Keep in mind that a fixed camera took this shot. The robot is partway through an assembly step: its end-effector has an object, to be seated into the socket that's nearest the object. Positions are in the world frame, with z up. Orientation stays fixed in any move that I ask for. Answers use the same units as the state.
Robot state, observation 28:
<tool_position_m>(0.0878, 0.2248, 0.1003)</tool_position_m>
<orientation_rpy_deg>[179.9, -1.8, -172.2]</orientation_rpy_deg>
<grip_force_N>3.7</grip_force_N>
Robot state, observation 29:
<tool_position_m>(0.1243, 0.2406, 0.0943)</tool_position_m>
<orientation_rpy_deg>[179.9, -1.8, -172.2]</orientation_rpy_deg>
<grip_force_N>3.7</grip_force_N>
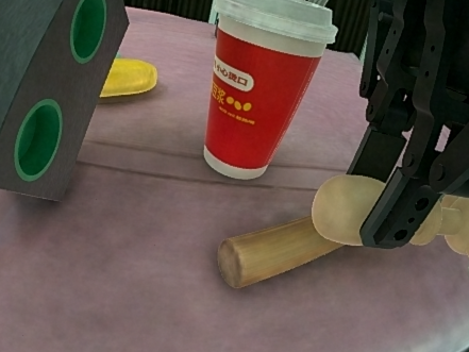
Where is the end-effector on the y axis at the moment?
0.2406

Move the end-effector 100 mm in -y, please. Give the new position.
(0.1243, 0.1406, 0.0943)

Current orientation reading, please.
[179.9, -1.8, -172.2]
